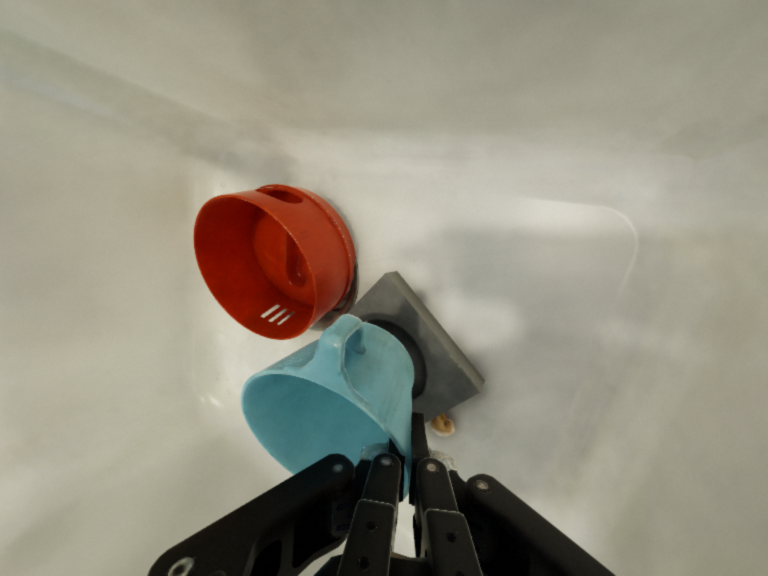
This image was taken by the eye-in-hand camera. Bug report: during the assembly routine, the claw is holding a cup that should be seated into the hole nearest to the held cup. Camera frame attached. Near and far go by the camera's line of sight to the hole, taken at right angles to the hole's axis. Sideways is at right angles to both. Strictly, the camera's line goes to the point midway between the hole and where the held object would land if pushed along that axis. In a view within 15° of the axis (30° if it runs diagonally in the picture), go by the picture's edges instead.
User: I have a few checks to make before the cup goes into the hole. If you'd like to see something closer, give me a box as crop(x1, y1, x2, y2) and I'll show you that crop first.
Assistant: crop(240, 250, 490, 500)
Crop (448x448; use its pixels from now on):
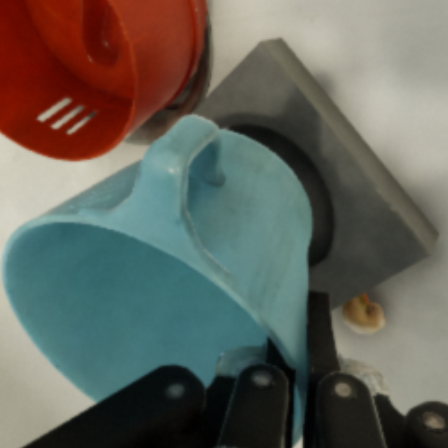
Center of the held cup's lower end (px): [230, 196]
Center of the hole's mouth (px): [255, 205]
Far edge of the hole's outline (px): [205, 241]
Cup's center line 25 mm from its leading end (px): [203, 243]
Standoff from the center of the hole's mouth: 20 mm
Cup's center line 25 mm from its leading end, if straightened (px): [192, 222]
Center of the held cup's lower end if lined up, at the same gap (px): [230, 225]
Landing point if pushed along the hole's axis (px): [255, 179]
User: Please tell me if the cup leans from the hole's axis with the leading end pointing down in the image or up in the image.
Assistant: Up
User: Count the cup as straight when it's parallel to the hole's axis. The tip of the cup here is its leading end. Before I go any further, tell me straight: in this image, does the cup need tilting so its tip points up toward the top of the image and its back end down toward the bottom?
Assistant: No
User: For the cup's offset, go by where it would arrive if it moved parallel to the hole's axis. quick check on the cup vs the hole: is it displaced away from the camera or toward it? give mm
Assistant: toward the camera, 8 mm
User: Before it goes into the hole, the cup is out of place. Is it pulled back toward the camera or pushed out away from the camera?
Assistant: Pulled back
